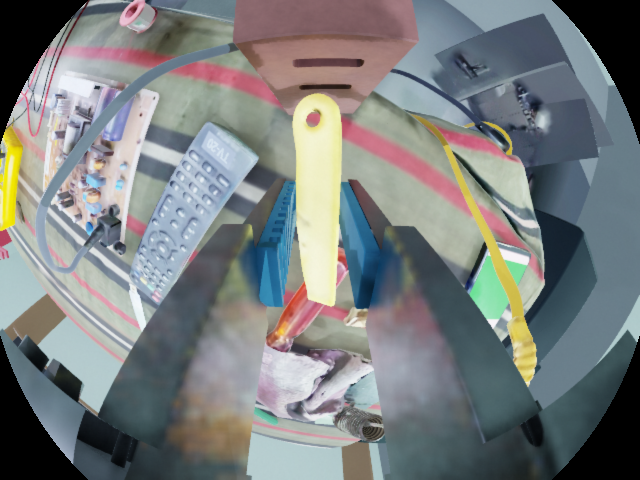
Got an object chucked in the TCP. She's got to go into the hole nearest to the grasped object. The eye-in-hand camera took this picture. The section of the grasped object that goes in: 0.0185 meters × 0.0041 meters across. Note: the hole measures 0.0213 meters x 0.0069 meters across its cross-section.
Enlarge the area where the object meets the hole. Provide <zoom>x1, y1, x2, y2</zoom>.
<zoom>190, 70, 420, 300</zoom>
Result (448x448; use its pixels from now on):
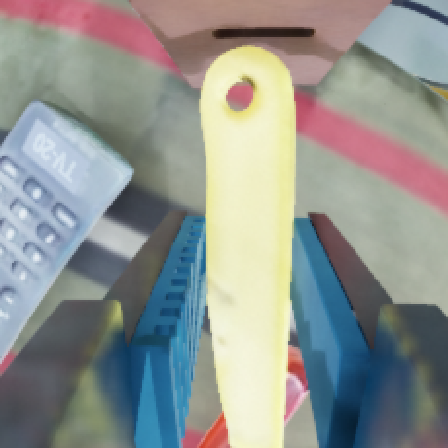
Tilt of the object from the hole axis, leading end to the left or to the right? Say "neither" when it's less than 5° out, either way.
neither
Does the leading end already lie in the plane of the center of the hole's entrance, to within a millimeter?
no
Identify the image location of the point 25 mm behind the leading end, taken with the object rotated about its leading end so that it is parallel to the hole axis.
(249, 172)
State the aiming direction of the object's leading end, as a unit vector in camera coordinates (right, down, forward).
[-0.02, -0.93, -0.37]
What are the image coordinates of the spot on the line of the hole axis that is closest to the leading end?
(264, 56)
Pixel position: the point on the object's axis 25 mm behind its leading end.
(247, 172)
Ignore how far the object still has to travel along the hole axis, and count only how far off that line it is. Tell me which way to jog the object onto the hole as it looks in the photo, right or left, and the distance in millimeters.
Right, 3.6 millimeters
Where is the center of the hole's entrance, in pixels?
(263, 32)
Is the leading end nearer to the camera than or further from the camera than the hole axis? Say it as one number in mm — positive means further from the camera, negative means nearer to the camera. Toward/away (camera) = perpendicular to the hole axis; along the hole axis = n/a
-8.1
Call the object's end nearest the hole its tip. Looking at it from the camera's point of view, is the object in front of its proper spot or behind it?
front
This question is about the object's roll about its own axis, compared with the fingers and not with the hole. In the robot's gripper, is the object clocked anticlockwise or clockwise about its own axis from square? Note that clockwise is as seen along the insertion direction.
anticlockwise
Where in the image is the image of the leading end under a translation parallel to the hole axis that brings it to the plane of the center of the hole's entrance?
(245, 21)
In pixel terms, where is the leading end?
(245, 47)
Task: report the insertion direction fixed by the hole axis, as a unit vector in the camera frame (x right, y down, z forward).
[-0.03, -0.93, -0.35]
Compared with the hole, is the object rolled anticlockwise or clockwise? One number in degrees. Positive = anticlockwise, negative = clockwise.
22
